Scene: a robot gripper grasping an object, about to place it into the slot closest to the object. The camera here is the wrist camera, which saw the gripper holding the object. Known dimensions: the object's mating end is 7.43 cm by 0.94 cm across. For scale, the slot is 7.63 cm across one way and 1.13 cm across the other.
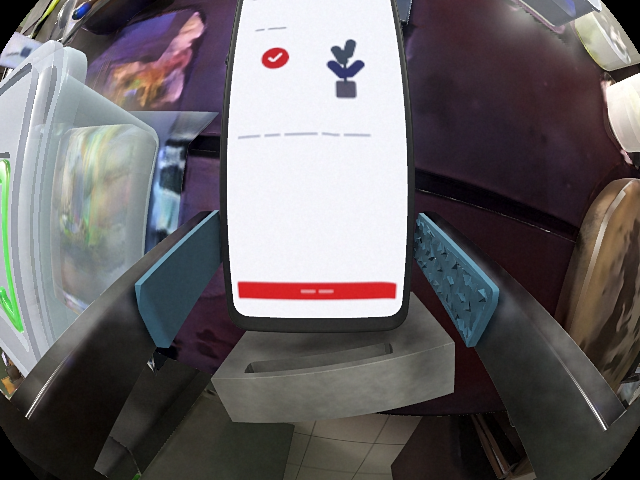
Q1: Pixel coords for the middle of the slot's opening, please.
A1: [315, 360]

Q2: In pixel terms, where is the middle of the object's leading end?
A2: [317, 329]

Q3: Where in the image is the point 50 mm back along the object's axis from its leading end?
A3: [316, 207]

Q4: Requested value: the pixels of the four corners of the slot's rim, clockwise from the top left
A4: [249, 361], [389, 341], [393, 352], [243, 373]

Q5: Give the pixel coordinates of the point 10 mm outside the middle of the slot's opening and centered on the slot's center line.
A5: [311, 344]

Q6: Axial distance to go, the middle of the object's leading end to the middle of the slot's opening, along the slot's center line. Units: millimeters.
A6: 23.3 mm

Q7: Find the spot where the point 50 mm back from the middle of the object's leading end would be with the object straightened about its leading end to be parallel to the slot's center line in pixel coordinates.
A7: [288, 210]

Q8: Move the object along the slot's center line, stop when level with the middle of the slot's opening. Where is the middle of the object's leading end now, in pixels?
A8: [329, 373]

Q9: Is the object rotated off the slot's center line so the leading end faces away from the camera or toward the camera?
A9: Away

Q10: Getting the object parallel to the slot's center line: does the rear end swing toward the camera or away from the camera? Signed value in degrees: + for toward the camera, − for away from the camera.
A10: -3.9

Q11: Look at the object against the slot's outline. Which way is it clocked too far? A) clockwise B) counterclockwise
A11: B

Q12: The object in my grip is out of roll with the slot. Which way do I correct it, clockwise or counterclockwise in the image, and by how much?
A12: Clockwise, by 3.6°.

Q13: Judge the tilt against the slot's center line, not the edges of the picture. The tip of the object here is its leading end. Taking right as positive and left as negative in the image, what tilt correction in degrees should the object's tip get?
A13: 12.0°

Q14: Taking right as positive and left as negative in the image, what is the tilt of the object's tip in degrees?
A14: -12.0°

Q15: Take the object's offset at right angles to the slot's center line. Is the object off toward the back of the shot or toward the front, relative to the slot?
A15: Toward the front

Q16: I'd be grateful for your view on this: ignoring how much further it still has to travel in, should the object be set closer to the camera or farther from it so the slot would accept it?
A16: farther

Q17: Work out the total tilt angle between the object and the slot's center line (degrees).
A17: 12.6°
